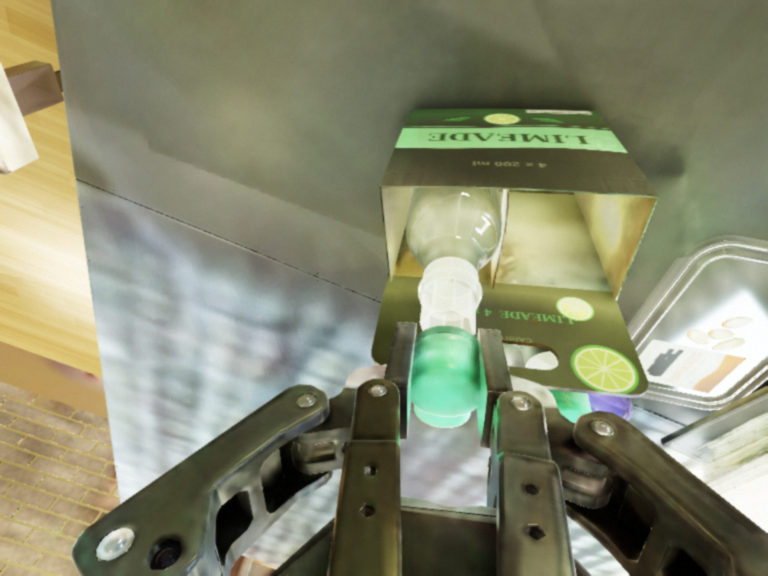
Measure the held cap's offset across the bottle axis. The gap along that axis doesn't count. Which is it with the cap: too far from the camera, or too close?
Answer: Too far from the camera, 5.5 mm.
